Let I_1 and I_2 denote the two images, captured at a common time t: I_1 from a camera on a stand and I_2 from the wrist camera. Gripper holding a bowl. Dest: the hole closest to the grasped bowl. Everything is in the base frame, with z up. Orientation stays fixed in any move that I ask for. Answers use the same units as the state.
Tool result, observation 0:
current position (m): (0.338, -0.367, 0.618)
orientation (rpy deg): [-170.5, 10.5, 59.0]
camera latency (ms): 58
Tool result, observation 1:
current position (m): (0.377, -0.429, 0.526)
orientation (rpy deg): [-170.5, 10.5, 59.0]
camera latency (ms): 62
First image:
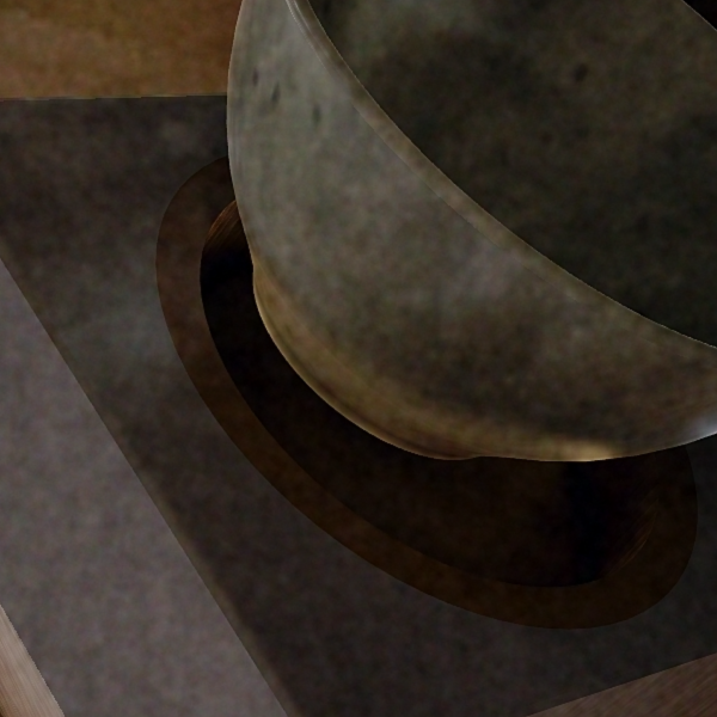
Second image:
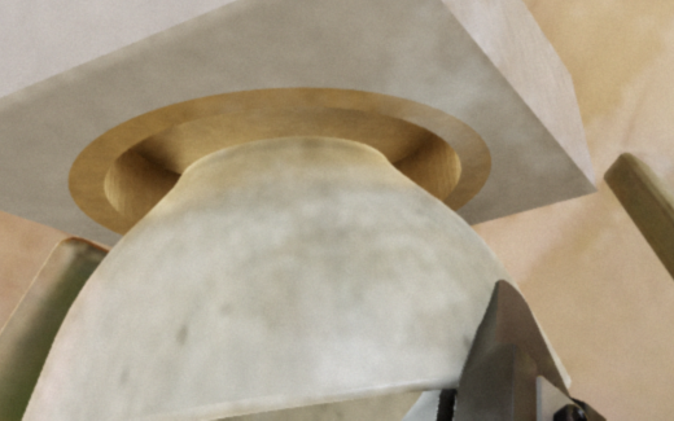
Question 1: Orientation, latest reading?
[-170.5, 10.5, 59.0]

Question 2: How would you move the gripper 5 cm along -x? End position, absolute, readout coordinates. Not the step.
(0.327, -0.429, 0.526)

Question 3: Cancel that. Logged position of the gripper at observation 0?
(0.338, -0.367, 0.618)
